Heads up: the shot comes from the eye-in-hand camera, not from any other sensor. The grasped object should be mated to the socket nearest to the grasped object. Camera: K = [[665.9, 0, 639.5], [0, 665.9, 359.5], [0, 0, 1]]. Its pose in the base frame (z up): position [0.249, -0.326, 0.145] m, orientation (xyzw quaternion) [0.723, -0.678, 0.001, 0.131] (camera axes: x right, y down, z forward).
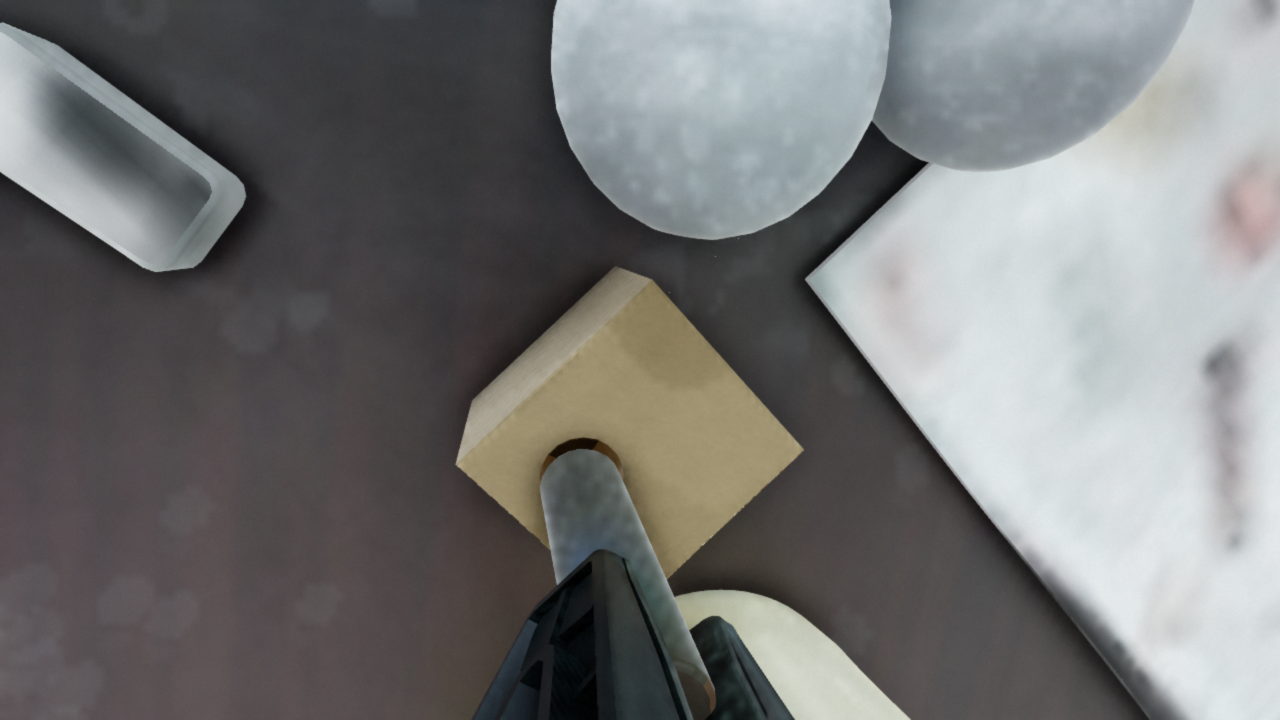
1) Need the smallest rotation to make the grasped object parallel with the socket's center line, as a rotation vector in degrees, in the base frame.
[-3, 5, 0]
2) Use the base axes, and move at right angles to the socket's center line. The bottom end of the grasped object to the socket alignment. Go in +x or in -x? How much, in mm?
-x, 0.1 mm
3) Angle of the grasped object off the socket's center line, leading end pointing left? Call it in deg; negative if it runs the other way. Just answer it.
1.4
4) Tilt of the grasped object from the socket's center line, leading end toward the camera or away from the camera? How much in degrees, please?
Toward, 6.1°
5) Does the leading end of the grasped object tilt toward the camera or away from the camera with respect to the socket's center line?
Toward
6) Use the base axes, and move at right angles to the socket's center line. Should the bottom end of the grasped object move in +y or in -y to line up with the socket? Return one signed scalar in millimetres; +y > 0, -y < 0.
-0.6
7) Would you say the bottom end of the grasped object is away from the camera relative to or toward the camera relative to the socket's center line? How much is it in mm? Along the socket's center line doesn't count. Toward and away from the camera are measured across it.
Toward, 0.2 mm
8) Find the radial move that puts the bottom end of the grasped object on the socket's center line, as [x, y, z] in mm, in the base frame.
[-0.1, -0.6, 0.0]
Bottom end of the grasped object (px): (580, 484)
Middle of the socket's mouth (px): (581, 478)
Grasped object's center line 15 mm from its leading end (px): (595, 533)
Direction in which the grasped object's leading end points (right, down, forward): [-0.22, -0.28, 0.93]
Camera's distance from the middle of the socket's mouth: 11.1 cm
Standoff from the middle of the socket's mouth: 2.9 mm
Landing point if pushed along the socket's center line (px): (578, 477)
